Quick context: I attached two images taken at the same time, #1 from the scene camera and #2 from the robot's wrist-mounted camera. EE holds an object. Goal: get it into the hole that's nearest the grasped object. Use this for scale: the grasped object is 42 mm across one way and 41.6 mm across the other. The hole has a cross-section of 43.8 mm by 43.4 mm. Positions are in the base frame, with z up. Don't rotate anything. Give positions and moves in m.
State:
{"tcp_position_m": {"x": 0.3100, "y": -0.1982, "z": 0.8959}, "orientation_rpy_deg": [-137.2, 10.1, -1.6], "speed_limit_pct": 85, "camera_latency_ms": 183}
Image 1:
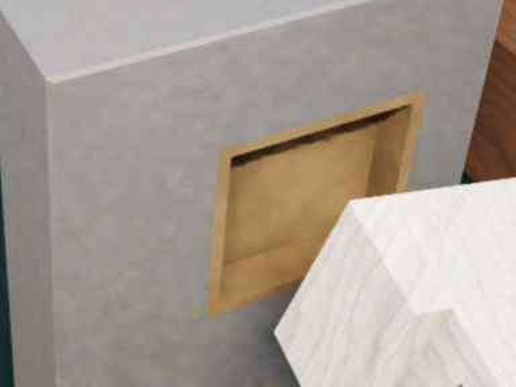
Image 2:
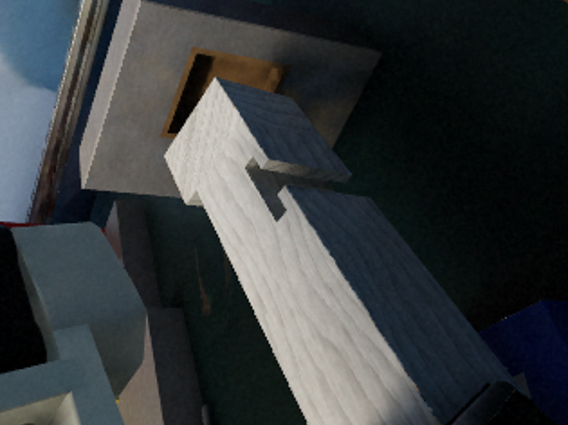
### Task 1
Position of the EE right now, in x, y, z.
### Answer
{"x": 0.3100, "y": -0.1982, "z": 0.8959}
